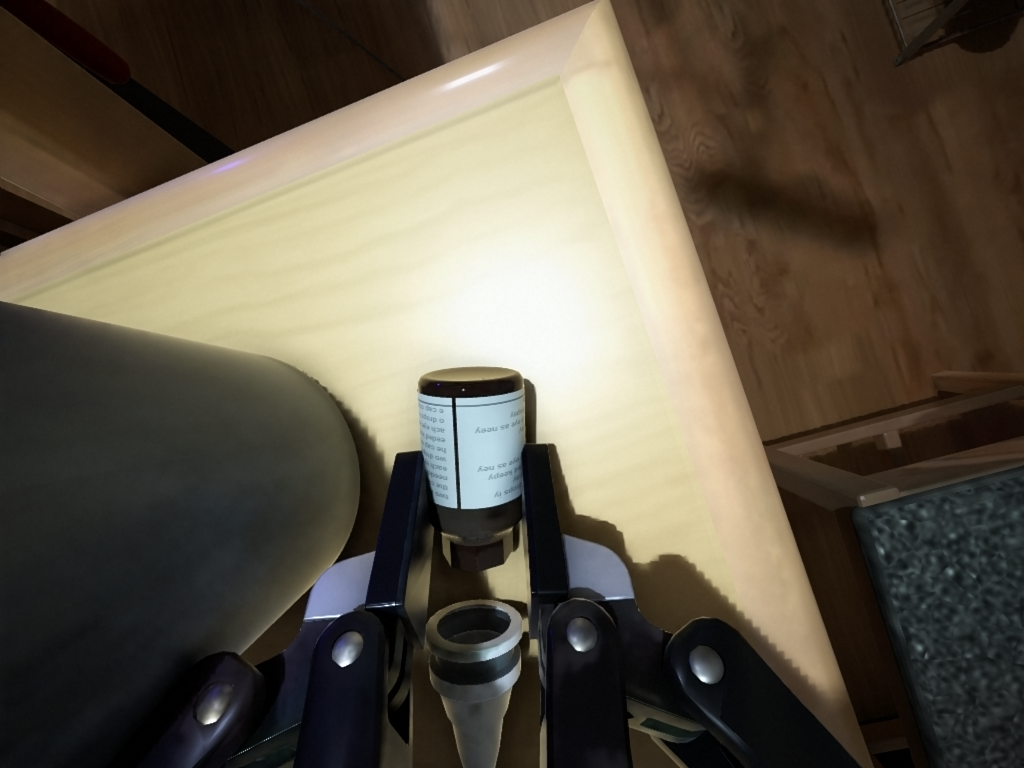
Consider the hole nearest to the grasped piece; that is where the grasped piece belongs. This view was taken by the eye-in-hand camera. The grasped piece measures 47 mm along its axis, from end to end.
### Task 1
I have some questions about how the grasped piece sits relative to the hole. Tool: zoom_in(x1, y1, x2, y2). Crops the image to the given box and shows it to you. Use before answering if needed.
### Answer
zoom_in(310, 240, 790, 720)
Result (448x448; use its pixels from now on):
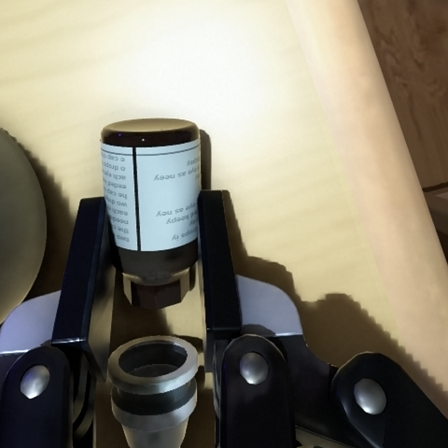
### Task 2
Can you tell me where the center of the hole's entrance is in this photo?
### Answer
(153, 357)
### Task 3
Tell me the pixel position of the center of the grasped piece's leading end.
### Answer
(157, 290)
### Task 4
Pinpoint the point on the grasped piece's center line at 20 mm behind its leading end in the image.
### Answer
(154, 223)
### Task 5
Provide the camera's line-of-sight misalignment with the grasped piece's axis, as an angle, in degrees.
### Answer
59
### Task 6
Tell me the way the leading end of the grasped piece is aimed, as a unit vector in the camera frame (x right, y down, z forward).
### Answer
[0.03, 0.98, 0.18]
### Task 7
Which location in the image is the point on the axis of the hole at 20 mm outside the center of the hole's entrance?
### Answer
(150, 283)
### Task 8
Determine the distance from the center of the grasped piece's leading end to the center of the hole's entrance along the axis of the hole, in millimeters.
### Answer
17.0
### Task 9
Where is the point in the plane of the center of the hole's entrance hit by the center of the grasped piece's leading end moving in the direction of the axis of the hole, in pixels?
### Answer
(159, 351)
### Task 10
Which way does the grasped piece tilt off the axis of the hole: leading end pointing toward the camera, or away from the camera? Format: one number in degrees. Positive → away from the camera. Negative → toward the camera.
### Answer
11
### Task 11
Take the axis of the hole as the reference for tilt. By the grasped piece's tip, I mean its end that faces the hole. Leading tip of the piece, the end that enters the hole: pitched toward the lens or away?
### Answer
Away
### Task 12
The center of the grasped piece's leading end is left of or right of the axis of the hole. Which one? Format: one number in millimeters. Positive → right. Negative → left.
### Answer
1.9
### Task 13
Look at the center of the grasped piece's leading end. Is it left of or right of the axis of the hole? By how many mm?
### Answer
1.9 mm right
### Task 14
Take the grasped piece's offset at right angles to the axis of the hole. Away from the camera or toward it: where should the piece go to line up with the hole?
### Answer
Toward it
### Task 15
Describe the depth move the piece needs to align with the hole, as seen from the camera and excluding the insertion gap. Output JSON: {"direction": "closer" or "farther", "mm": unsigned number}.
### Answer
{"direction": "closer", "mm": 2.7}
